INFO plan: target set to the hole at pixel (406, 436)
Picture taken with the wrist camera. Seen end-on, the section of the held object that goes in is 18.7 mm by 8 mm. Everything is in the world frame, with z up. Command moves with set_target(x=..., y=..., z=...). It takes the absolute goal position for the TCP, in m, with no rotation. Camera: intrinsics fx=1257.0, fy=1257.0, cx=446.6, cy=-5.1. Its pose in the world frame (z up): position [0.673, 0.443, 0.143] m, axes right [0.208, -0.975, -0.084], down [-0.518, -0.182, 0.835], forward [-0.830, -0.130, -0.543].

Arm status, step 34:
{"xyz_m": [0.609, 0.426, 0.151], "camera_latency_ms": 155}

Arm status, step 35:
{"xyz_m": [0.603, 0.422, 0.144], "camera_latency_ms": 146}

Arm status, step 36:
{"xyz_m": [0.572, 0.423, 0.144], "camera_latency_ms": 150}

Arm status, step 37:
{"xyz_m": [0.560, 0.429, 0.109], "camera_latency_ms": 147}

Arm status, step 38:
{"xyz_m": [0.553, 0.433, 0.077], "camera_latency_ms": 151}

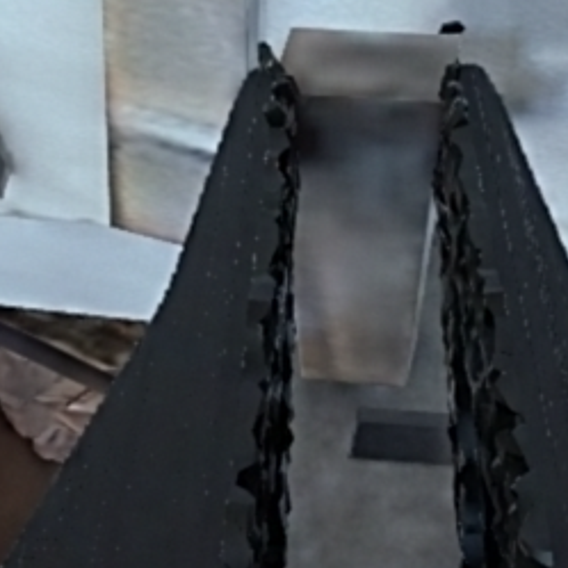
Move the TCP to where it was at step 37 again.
set_target(x=0.560, y=0.429, z=0.109)
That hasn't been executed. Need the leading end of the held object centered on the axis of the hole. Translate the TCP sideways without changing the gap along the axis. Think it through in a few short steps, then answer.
Now at [0.553, 0.433, 0.077]
Move by [0.001, -0.009, 0.011]
x: 0.553 + 0.001 = 0.554
y: 0.433 - 0.009 = 0.424
z: 0.077 + 0.011 = 0.088
Final answer: set_target(x=0.554, y=0.424, z=0.088)
